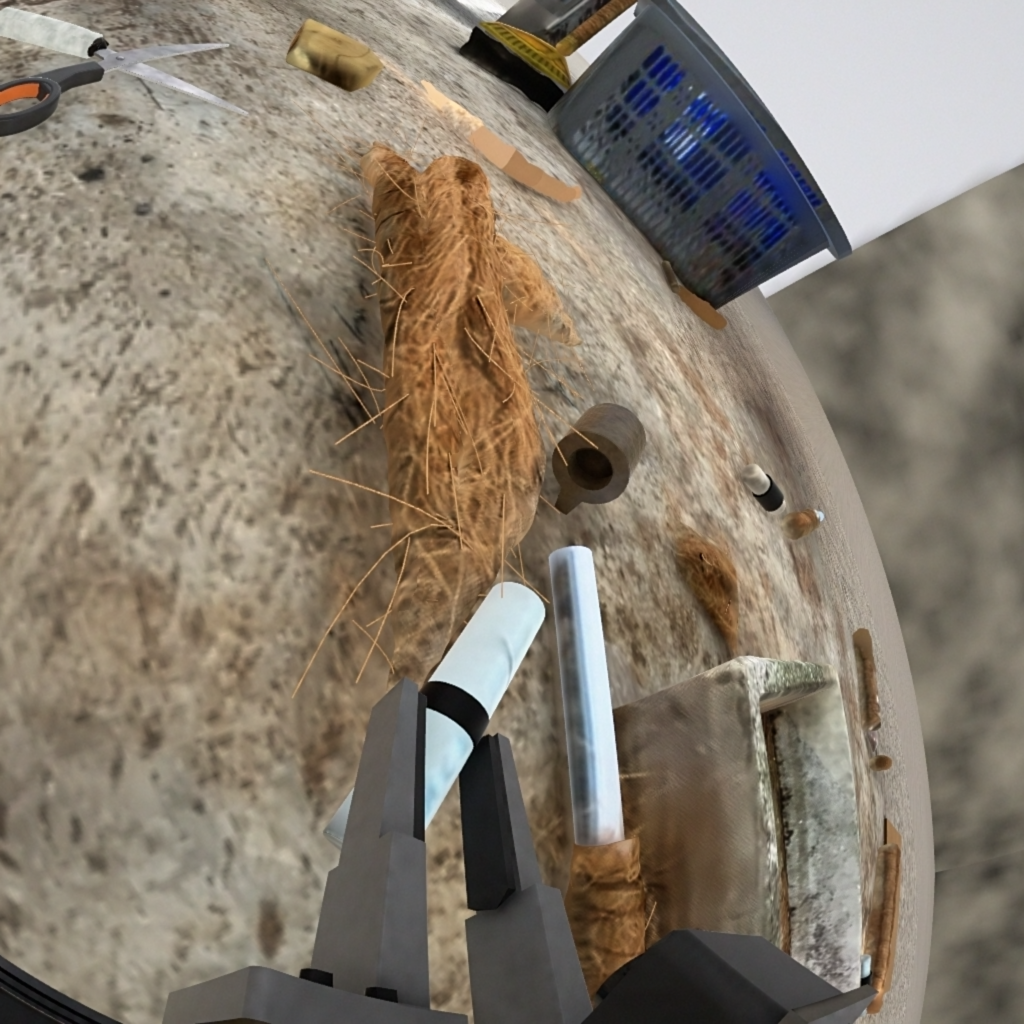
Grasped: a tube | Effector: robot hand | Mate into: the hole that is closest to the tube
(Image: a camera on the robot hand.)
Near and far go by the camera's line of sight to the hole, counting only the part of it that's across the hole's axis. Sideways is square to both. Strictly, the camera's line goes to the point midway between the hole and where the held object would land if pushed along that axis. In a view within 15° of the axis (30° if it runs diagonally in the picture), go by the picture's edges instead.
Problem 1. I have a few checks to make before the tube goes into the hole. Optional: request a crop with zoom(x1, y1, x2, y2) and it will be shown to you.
zoom(260, 360, 780, 880)
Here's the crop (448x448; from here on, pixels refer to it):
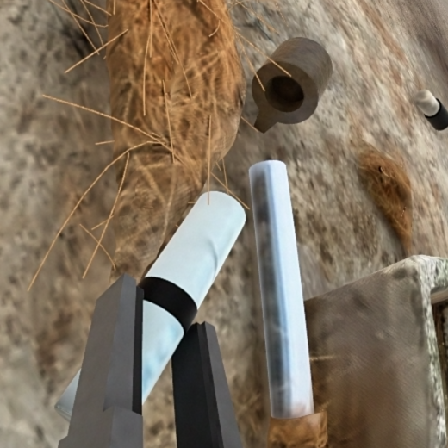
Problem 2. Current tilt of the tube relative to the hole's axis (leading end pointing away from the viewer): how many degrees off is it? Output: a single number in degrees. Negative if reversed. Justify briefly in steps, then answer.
Leading end at (221, 211)
50 mm back along its center line: (155, 317)
If it were straight, that would be at (152, 316)
The difference has a component of 1.2 px toward the viewer
At about 1.37 px/mm, that's 1.2 / 1.37 = 0.9 mm
Its back end leans asin(0.9 / 50) = 1° that way, so its leading end points away from the viewer
Final answer: 1
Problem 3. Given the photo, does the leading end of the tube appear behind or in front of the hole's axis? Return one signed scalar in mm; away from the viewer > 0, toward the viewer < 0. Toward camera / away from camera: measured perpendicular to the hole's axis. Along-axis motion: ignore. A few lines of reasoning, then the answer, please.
Leading end at (221, 211), hole at (284, 94)
Gap along the axis ≈ 86.5 mm
Pushed straight in, it lands at (289, 101)
Its miss has a component of 3.3 px away from the viewer
Scale that way ≈ 1.65 px/mm
Offset = 3.3 / 1.65 = 2.0 mm
Final answer: 2.0
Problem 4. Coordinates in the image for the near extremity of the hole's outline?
(293, 78)
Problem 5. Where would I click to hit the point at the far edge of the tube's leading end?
(212, 224)
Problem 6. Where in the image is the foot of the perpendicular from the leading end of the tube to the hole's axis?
(212, 200)
